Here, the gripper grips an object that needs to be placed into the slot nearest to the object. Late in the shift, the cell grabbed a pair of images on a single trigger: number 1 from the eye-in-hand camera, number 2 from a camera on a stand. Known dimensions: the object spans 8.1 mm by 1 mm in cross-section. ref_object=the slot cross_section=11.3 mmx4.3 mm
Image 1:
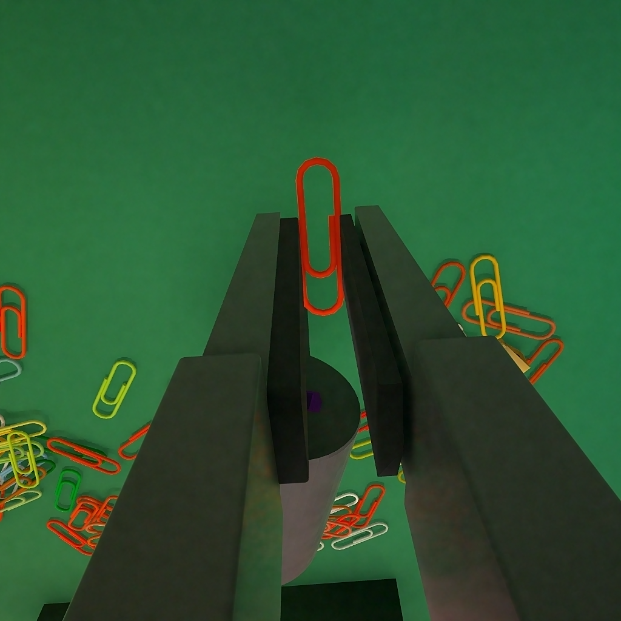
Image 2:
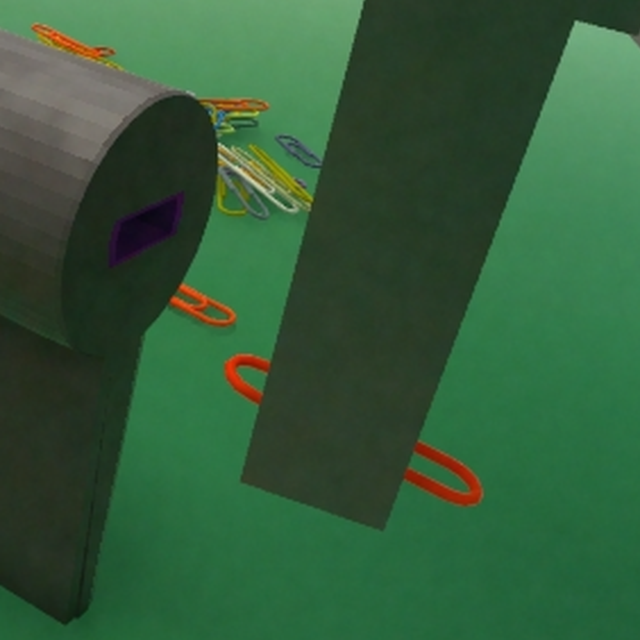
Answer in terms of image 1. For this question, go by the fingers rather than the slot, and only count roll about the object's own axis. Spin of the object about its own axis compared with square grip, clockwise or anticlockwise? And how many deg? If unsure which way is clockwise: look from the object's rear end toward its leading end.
Clockwise, 7°
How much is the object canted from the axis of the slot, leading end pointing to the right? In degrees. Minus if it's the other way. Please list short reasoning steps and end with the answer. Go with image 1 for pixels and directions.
Leading end at [323, 315]
20 mm back along its center line: [316, 205]
If it were straight, that would be at [348, 213]
The difference has a component of 33.2 px to the left
At about 6.1 px/mm, that's 33.2 / 6.1 = 5.4 mm
Its rear end leans asin(5.4 / 20) = 16° that way, so its leading end points to the right
Answer: 16
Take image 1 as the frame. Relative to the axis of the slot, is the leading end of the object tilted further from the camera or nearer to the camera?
Nearer
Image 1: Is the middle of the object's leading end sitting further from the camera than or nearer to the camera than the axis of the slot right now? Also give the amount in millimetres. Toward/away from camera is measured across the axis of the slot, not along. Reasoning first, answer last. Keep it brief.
Image 1: leading end at [323, 315], slot at [284, 397]
Image 2: leading end at [224, 362], slot at [147, 228]
Let g be the gap along the axis, d the offset away from image 1's camera, and s the offset to the right in image 1
s ≈ 3.7 mm
In image 1 it looks 15.7 mm out along the axis: 0.73 g + 0.68 d - 0.02 s = 15.7
In image 2 it looks 9.3 mm across the axis (down is positive): 0.94 d + 0.34 s = 9.3
Solving: g = 13.6 mm, d = 8.6 mm
Answer: Further, 8.6 mm
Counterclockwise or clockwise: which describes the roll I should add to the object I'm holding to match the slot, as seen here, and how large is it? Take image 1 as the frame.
Counterclockwise, 6°.
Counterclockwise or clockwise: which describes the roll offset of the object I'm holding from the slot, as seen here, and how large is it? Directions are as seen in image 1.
Clockwise, 6°.
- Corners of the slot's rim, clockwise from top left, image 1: [255, 385], [315, 393], [315, 410], [252, 401]
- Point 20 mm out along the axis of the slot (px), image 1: [303, 306]
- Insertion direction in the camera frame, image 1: [-0.18, 0.83, 0.53]
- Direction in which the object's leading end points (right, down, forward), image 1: [0.07, 0.93, 0.35]
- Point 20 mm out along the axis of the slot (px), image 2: [320, 299]
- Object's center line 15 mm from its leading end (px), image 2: [363, 432]
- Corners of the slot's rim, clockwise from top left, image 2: [119, 223], [179, 196], [172, 232], [113, 262]
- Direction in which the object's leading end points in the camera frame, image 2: [-0.89, -0.44, 0.06]
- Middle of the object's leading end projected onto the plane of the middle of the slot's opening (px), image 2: [110, 311]
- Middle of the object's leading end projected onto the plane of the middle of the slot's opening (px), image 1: [310, 372]
